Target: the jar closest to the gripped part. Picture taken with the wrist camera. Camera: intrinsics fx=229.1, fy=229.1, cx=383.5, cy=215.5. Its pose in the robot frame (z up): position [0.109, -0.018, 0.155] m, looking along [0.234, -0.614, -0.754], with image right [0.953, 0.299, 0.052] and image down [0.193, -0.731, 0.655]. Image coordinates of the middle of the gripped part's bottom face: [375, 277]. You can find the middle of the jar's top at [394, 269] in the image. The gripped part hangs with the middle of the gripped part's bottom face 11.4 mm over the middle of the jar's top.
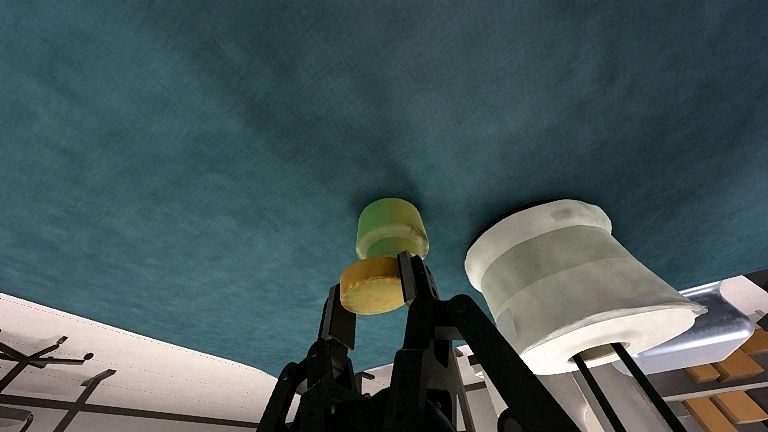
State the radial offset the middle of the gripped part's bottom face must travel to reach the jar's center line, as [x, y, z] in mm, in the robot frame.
[15.9, -3.0, 0.0]

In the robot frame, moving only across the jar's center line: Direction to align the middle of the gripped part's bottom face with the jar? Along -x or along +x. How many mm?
+x, 15.9 mm

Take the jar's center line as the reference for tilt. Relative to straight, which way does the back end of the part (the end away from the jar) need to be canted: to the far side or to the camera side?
Camera side

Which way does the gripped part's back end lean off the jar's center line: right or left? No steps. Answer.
right

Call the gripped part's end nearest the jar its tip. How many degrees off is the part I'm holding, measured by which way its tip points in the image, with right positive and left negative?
-6°

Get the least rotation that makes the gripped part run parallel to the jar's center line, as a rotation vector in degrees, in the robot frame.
[-1, -7, 0]

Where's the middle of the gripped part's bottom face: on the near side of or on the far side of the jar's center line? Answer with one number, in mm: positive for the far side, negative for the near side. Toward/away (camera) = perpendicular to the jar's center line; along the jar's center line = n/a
-8.2

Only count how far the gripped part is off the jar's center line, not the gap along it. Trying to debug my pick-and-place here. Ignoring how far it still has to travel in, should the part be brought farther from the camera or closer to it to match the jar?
Farther

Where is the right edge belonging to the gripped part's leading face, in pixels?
[409, 271]

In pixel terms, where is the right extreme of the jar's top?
[423, 267]

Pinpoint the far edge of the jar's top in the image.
[394, 285]

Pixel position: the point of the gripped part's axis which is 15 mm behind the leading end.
[378, 298]

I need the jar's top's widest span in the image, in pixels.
57 px

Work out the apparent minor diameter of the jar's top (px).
34 px

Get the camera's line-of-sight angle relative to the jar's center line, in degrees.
54 deg

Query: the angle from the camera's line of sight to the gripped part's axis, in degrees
59 deg

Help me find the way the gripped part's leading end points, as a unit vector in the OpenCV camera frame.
[-0.16, -0.68, 0.71]

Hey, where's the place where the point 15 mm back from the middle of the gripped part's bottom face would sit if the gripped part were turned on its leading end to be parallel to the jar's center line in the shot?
[375, 298]

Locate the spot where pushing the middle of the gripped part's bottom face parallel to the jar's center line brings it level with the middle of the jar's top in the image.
[374, 263]
